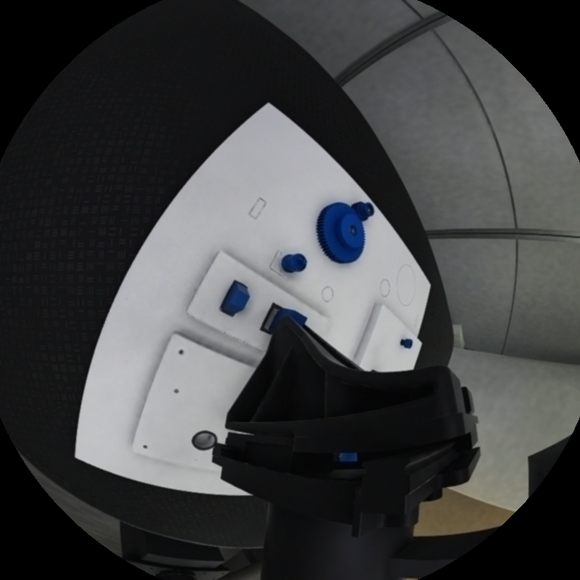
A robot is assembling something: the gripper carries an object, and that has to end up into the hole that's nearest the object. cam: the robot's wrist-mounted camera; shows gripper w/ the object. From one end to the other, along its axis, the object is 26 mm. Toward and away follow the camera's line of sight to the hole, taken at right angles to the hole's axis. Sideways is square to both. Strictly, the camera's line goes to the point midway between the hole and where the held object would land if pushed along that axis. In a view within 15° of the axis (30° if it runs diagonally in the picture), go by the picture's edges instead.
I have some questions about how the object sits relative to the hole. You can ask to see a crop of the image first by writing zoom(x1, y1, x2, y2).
zoom(230, 280, 330, 380)
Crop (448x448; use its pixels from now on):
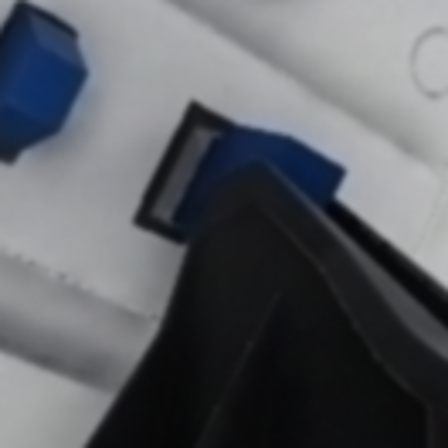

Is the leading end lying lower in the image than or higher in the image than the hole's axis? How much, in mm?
Lower, 1 mm

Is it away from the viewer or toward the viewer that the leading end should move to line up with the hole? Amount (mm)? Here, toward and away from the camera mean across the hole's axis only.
Toward, 2 mm
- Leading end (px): [209, 187]
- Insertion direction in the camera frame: [-0.53, -0.03, 0.85]
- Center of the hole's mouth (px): [196, 178]

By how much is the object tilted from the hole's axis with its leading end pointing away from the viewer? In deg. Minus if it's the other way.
2
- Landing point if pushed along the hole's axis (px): [203, 185]
